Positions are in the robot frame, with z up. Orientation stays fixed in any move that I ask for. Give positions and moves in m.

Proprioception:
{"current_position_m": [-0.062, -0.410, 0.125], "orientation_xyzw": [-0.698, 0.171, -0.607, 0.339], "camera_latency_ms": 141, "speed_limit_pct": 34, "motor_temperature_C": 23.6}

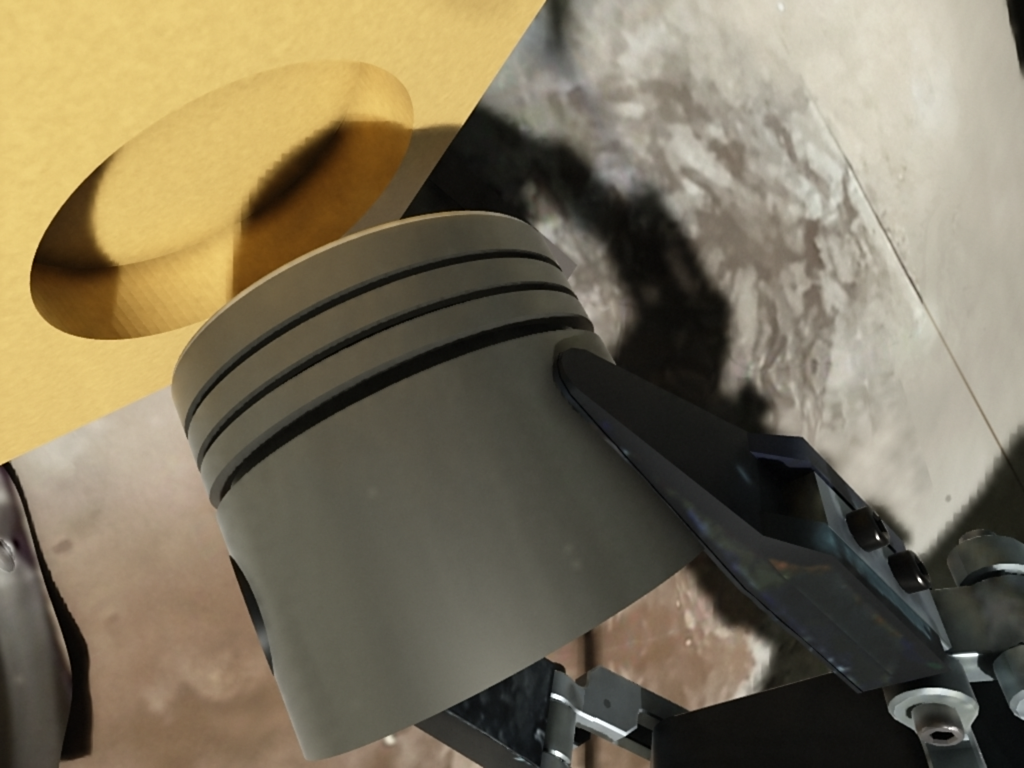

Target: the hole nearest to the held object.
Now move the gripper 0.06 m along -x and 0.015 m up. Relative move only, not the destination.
[-0.060, 0.000, 0.015]
